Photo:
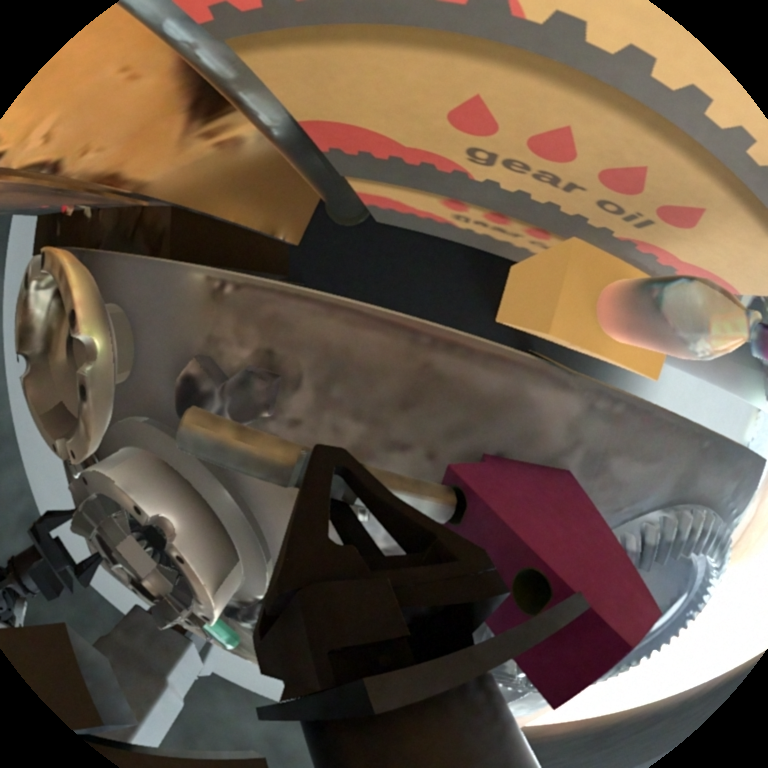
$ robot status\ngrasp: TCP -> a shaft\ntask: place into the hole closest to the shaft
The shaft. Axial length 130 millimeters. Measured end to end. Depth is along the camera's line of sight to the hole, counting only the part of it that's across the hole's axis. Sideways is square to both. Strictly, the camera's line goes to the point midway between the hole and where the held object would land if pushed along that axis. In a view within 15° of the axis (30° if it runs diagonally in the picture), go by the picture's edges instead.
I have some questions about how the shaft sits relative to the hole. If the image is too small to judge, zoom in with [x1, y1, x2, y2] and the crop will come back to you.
[270, 380, 500, 610]
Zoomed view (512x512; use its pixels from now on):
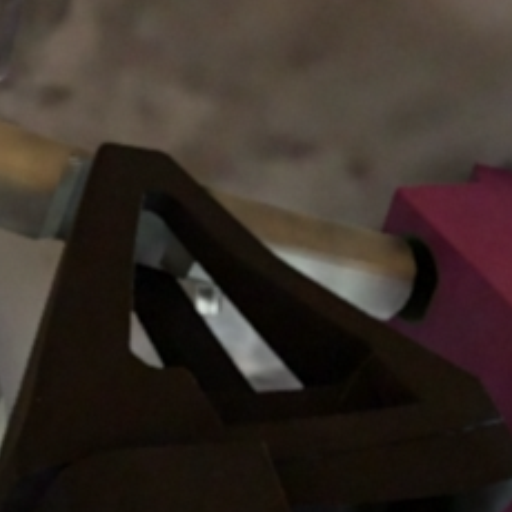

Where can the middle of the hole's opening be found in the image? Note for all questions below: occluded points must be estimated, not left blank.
[410, 279]

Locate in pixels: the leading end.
[392, 279]

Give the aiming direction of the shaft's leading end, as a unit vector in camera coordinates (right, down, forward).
[0.89, 0.34, 0.30]

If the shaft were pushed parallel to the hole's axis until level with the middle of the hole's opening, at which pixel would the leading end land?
[404, 277]

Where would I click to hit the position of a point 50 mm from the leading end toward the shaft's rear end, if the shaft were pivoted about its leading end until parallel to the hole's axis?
[185, 296]
